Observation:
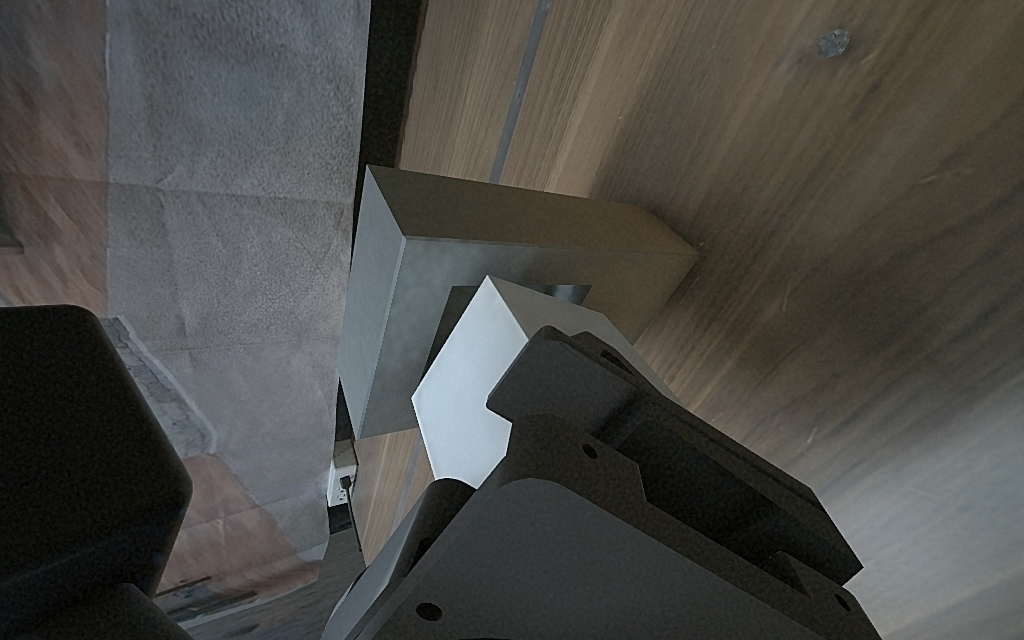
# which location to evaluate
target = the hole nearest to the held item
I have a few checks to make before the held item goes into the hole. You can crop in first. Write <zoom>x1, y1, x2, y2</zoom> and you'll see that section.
<zoom>310, 110, 690, 490</zoom>
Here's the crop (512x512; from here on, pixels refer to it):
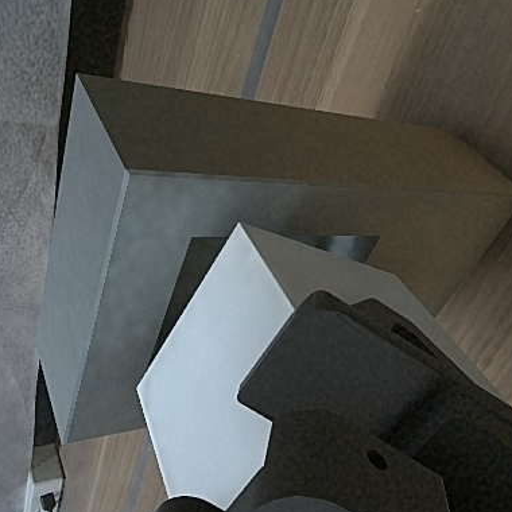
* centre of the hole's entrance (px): (259, 315)
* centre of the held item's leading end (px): (271, 328)
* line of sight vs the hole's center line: 56°
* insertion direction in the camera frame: [-0.44, -0.68, 0.59]
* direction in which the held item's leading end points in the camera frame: [-0.38, -0.62, 0.69]
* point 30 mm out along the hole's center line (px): (300, 385)
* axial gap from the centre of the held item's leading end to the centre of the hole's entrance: 10.6 mm
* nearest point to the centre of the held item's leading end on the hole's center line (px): (273, 338)
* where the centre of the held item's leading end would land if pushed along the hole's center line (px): (257, 305)
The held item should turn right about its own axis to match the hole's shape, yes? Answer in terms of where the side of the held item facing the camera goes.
no
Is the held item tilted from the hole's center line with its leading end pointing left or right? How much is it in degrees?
1° right
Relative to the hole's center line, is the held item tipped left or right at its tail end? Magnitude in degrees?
1° left
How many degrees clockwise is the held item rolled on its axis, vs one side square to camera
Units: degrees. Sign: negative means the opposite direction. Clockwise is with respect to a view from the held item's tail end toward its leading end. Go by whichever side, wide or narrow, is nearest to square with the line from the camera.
-36
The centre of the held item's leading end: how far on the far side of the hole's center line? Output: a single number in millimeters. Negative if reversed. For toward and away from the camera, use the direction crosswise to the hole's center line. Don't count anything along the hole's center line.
-5.7
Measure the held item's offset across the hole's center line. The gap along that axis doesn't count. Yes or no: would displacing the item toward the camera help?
No
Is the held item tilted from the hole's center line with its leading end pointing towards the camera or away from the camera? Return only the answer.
away
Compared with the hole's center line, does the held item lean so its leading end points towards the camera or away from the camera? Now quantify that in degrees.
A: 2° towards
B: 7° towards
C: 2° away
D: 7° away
D
